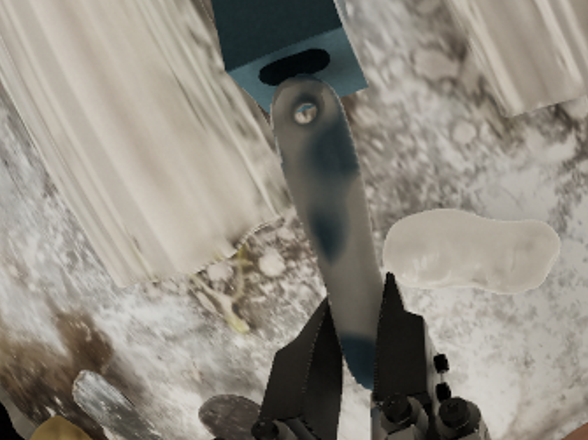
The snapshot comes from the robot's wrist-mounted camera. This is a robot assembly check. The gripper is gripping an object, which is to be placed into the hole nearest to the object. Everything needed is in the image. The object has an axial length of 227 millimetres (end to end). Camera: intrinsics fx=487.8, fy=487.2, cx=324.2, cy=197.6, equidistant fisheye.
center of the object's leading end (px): (295, 78)

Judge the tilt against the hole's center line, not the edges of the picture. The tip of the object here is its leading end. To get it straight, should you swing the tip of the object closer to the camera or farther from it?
farther

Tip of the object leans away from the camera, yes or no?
No
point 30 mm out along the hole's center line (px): (316, 144)
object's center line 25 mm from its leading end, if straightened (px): (313, 141)
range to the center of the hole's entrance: 17.2 cm
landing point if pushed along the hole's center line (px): (293, 71)
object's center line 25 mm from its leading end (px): (315, 143)
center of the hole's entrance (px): (294, 67)

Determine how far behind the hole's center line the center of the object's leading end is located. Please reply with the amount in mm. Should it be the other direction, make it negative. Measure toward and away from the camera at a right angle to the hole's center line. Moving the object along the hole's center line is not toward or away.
2.2
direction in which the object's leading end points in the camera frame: [-0.28, -0.94, 0.18]
